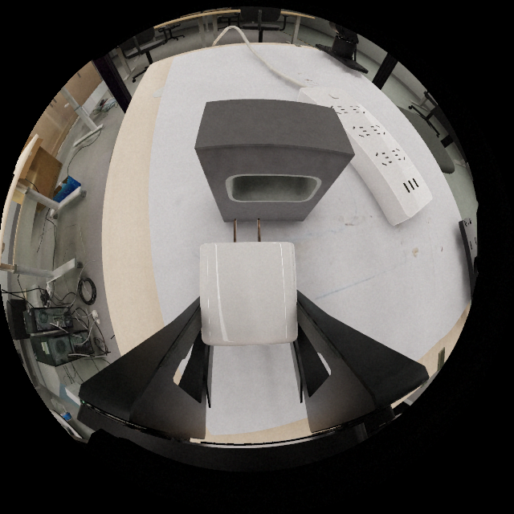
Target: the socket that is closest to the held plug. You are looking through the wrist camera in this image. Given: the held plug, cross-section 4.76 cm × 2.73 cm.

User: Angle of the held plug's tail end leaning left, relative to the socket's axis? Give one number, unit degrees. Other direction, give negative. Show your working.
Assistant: Leading end at (246, 218)
50 mm back along its center line: (248, 310)
If it were straight, that would be at (249, 310)
The difference has a component of 0.0 px right
At about 1.91 px/mm, that's 0.0 / 1.91 = 0.0 mm
Its tail end leans asin(0.0 / 50) = 0° that way
Answer: 0

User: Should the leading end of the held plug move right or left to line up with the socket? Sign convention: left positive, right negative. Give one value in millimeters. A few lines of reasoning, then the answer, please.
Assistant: Leading end at (246, 218), socket at (273, 189)
Gap along the axis ≈ 17.8 mm
Pushed straight in, it lands at (246, 191)
Its miss has a component of 26.9 px left
Scale that way ≈ 1.69 px/mm
Offset = 26.9 / 1.69 = 15.9 mm
Answer: -15.9

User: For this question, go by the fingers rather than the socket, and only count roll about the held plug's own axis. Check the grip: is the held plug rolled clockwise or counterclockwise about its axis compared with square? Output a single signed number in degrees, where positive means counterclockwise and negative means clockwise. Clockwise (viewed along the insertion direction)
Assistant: -1

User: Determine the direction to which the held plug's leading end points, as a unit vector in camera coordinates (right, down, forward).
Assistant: [-0.03, -0.98, 0.18]
